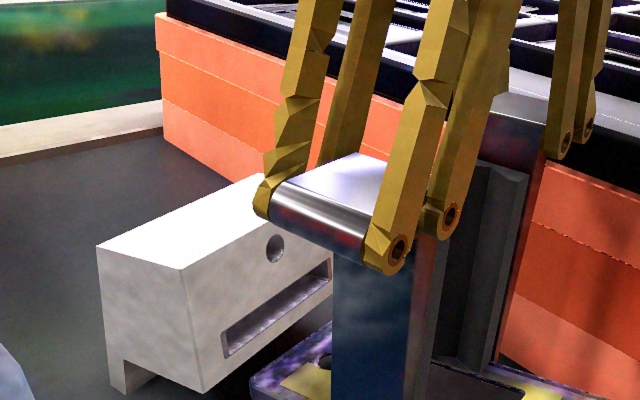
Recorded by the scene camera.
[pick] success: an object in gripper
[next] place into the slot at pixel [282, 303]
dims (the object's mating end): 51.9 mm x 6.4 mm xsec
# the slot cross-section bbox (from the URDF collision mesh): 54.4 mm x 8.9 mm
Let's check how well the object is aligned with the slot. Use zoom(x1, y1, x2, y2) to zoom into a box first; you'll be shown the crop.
zoom(170, 180, 390, 400)
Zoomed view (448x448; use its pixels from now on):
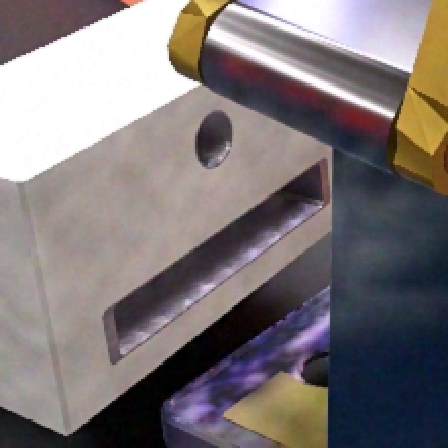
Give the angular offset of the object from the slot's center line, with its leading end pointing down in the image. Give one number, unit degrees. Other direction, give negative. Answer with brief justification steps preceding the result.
Leading end at (258, 349)
10 mm back along its center line: (301, 366)
If it were straight, that would be at (304, 365)
The difference has a component of 1.8 px down in the image
At about 6.1 px/mm, that's 1.8 / 6.1 = 0.3 mm
Its tail end leans asin(0.3 / 10) = 2° that way, so its leading end points up in the image
Answer: -2
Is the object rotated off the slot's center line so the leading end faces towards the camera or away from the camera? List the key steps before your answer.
If it were straight, the object would be seen about 56° from end-on
It's seen about 52° from end-on
Its tail end leans 56 - 52 = 4° towards the camera, so its leading end points away from the camera
Answer: Away
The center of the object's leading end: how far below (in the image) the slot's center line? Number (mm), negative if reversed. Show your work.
Leading end at (258, 349), slot at (229, 251)
Gap along the axis ≈ 1.7 mm
Pushed straight in, it lands at (250, 347)
Its miss has a component of 85.3 px down in the image
Scale that way ≈ 5.97 px/mm
Offset = 85.3 / 5.97 = 14.3 mm
Answer: 14.3
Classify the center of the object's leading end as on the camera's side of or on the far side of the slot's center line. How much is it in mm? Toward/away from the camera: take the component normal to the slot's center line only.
Far side, 14.4 mm
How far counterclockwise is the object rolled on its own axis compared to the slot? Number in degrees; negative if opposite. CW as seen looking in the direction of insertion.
-1
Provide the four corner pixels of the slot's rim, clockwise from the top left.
(112, 307), (319, 162), (323, 205), (121, 357)
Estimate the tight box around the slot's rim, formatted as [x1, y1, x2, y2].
[112, 162, 323, 357]
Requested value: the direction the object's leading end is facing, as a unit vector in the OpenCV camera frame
[-0.76, -0.13, 0.64]
